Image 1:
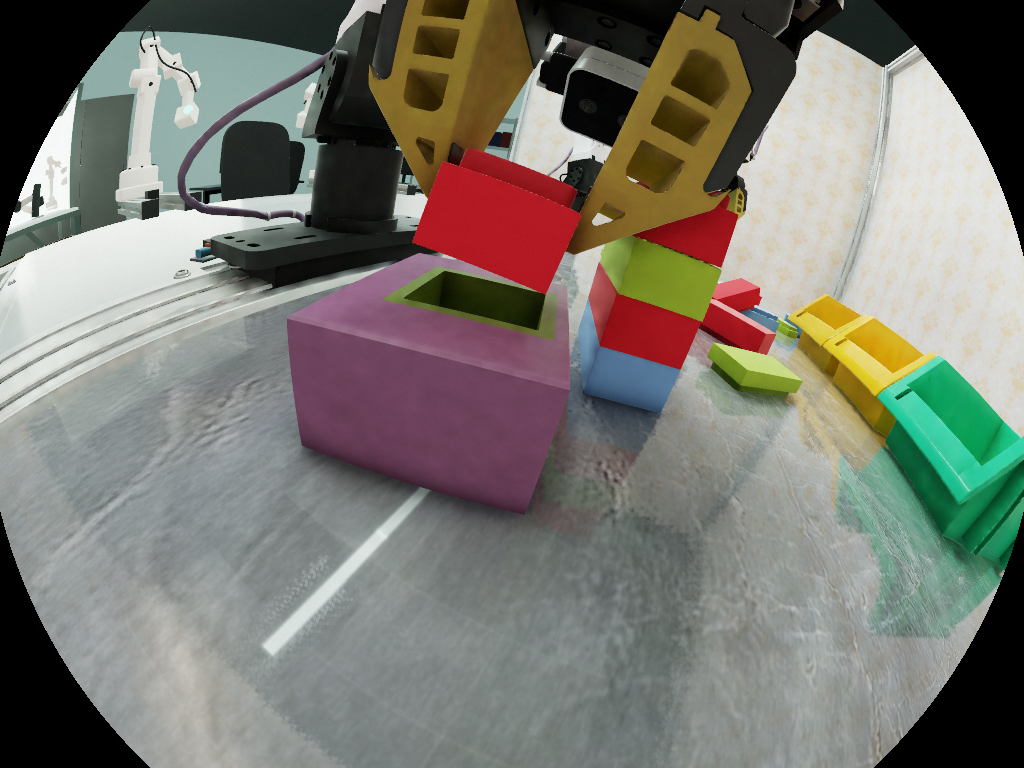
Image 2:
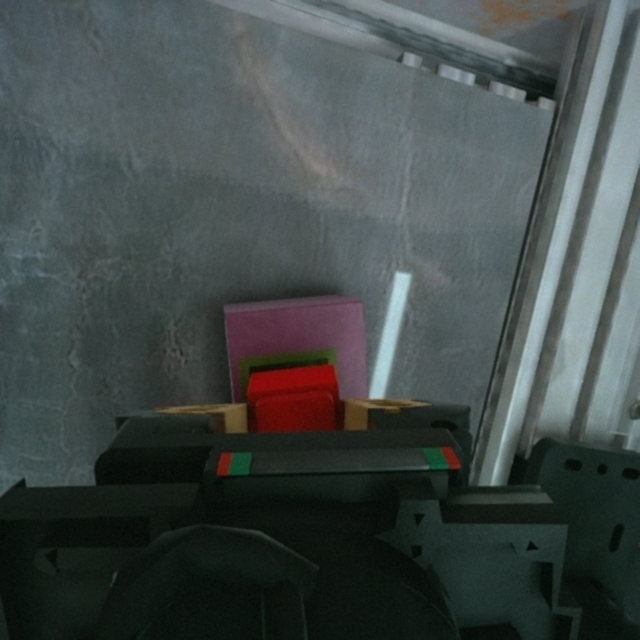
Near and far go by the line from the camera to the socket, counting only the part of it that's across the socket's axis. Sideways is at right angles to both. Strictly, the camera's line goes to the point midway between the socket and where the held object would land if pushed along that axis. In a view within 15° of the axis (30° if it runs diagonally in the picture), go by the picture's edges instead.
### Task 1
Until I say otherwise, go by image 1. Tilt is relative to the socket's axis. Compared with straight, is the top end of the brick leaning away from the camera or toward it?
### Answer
Away
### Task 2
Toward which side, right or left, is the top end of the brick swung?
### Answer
right
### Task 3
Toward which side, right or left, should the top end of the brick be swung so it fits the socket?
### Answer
left
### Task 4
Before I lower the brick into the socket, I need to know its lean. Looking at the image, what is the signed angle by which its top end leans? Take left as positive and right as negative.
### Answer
-10°
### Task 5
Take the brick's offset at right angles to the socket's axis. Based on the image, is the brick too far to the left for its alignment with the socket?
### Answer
Yes
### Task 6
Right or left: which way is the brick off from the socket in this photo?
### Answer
It's off to the left.
